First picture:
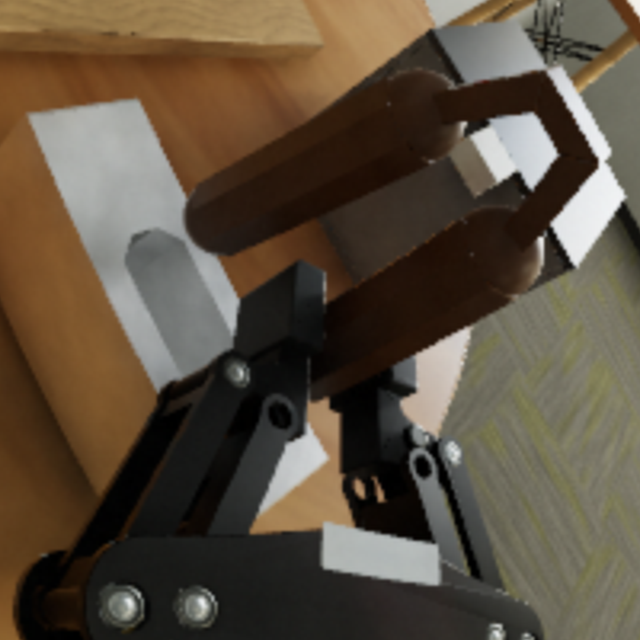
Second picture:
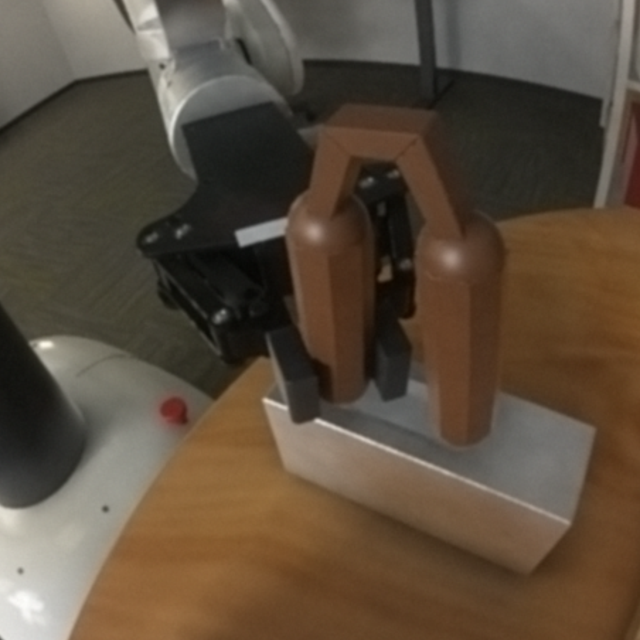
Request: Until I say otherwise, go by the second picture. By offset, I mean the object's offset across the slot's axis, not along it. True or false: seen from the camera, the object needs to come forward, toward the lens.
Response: False

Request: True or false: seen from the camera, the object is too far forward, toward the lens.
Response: True

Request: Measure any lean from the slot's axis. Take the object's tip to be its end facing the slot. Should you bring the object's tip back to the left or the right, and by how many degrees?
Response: The left, 2°

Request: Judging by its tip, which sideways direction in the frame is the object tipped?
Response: Right

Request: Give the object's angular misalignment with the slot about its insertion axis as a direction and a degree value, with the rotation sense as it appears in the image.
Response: anticlockwise 2 deg

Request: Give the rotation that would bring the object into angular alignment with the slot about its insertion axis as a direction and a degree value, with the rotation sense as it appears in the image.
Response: clockwise 2 deg

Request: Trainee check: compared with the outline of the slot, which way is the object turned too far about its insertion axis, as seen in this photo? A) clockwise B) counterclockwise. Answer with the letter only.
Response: B
